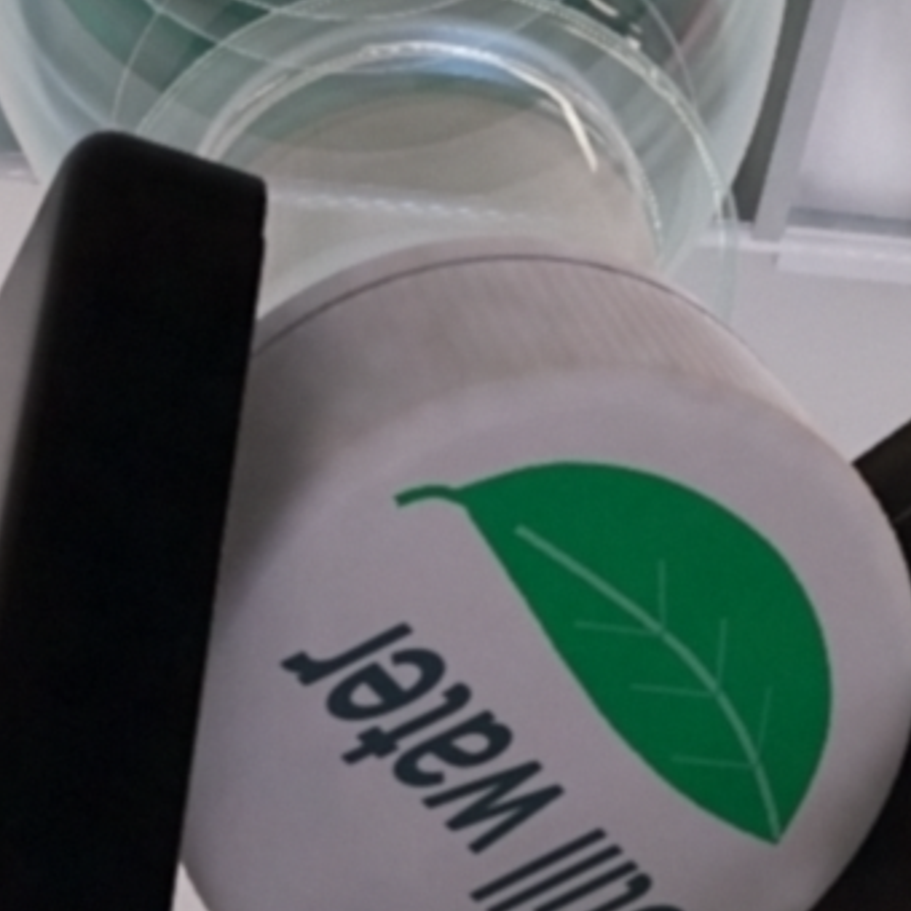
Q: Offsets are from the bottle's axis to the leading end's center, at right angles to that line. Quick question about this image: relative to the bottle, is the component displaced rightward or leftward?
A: It's displaced rightward.

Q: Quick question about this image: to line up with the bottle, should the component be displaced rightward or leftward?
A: It should be displaced leftward.

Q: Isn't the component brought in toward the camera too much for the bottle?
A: No

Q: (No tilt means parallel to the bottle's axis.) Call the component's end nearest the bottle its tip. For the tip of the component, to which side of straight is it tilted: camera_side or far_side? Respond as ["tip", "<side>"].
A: ["tip", "far_side"]

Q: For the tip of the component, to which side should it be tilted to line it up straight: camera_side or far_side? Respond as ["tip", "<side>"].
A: ["tip", "camera_side"]

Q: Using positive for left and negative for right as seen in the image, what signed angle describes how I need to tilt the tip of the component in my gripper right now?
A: -10.3°

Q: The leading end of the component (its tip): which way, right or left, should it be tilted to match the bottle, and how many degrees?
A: Right, 10.3°

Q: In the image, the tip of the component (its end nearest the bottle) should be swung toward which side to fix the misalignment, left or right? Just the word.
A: right
